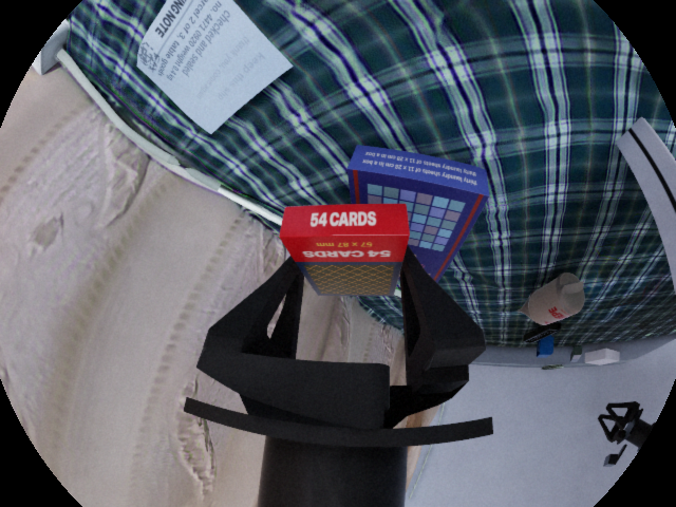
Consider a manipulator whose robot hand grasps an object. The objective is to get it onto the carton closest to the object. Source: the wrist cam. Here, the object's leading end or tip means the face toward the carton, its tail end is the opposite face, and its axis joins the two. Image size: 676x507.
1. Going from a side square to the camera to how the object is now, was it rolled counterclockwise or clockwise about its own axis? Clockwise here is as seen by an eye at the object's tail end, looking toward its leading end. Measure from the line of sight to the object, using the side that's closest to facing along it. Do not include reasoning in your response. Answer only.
counterclockwise
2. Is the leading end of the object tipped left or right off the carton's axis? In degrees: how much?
14 degrees left
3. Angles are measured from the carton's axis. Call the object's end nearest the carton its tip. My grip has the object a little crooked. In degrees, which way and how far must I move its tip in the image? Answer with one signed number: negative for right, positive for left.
-14°
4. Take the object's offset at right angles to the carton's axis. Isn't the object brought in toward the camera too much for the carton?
No
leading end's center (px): (351, 247)
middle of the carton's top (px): (405, 245)
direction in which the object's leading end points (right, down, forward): [0.05, -0.90, 0.44]
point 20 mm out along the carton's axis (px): (399, 274)
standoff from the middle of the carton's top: 9.3 mm
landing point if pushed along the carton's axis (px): (355, 235)
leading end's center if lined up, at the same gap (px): (402, 258)
